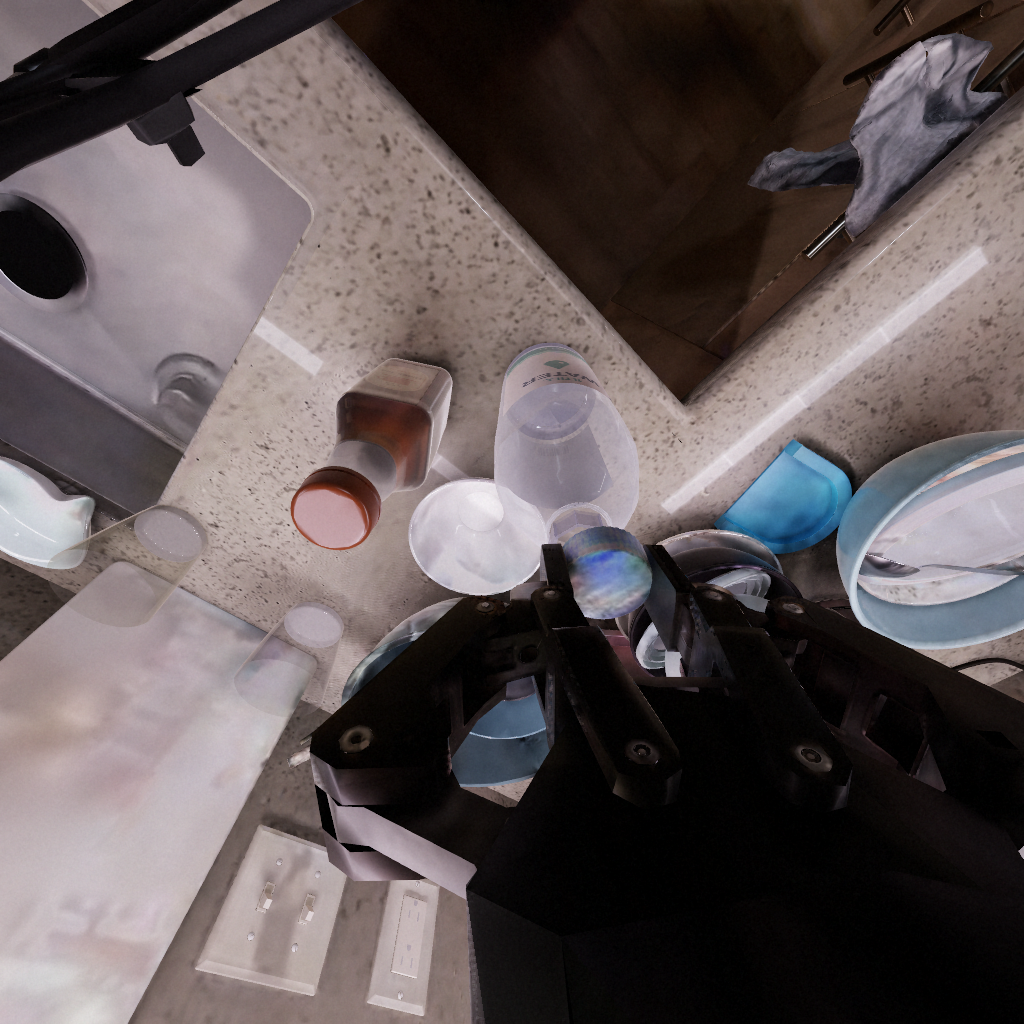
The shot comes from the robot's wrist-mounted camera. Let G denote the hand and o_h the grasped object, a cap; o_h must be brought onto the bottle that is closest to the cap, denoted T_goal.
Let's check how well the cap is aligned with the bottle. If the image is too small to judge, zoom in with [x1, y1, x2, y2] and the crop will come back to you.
[530, 470, 690, 630]
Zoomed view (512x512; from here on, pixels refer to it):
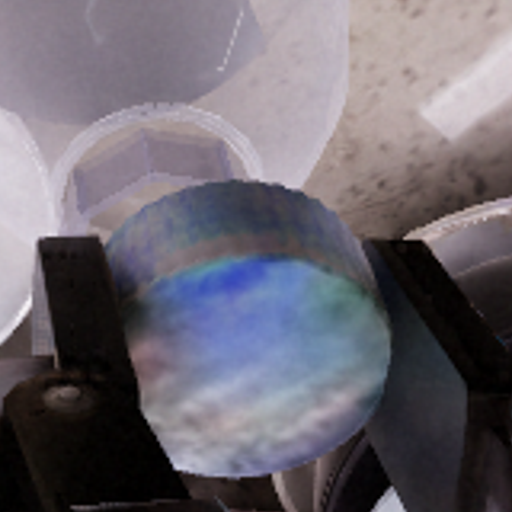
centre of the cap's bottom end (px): [225, 294]
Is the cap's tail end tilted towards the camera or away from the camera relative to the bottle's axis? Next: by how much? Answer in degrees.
1° away
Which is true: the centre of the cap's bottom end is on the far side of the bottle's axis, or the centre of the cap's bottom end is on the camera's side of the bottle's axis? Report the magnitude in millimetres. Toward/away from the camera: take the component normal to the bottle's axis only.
3.9 mm to the camera's side
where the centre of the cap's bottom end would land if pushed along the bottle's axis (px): [207, 227]
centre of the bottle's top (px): [169, 261]
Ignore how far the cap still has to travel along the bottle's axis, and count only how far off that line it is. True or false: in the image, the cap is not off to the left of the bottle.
True
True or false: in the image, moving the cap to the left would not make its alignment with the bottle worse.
True
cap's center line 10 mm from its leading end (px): [239, 349]
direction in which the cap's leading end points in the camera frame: [0.01, -0.52, 0.85]
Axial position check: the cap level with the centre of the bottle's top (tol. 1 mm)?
no
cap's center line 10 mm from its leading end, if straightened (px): [239, 348]
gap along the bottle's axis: 14.0 mm
